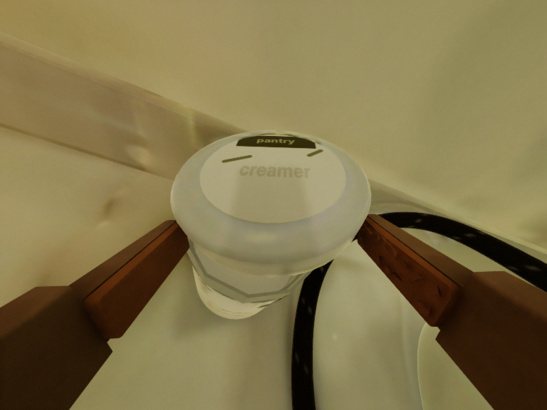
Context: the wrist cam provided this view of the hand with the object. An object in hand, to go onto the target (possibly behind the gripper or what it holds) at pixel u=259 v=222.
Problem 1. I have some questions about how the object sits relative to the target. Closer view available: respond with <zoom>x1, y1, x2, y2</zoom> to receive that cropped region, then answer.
<zoom>150, 130, 410, 390</zoom>
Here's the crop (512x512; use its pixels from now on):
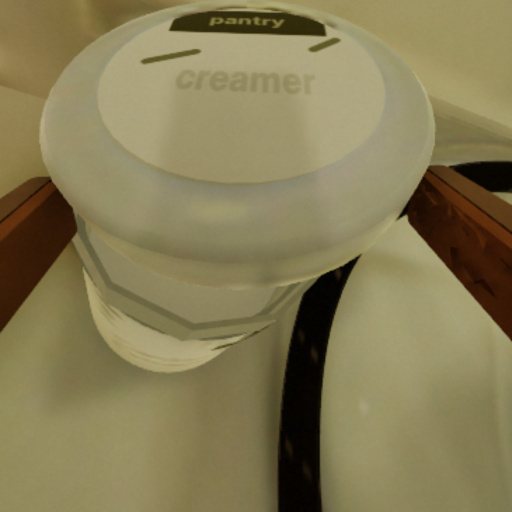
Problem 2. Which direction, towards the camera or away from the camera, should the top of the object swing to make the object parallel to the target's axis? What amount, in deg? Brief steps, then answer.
Bottom at (240, 124)
10 mm back along its center line: (240, 96)
If it were straight, that would be at (253, 97)
The difference has a component of 2.6 px towards the camera
At about 2.35 px/mm, that's 2.6 / 2.35 = 1.1 mm
Its top leans asin(1.1 / 10) = 6° that way, so its bottom points away from the camera
=> 6 degrees away
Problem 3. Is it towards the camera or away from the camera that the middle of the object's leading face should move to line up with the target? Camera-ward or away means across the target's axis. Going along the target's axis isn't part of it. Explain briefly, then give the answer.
Bottom at (240, 124), target at (216, 182)
Gap along the axis ≈ 20.7 mm
Pushed straight on, it lands at (219, 168)
Its miss has a component of 14.3 px away from the camera
Scale that way ≈ 2.48 px/mm
Offset = 14.3 / 2.48 = 5.8 mm
=> towards
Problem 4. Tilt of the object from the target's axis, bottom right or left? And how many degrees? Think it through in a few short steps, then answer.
Bottom at (240, 124)
10 mm back along its center line: (240, 96)
If it were straight, that would be at (253, 97)
The difference has a component of 13.0 px left
At about 3.95 px/mm, that's 13.0 / 3.95 = 3.3 mm
Its top leans asin(3.3 / 10) = 19° that way, so its bottom points right
=> 19 degrees right
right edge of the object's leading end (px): (412, 165)
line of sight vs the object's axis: 46 degrees
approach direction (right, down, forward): [-0.34, 0.63, 0.70]
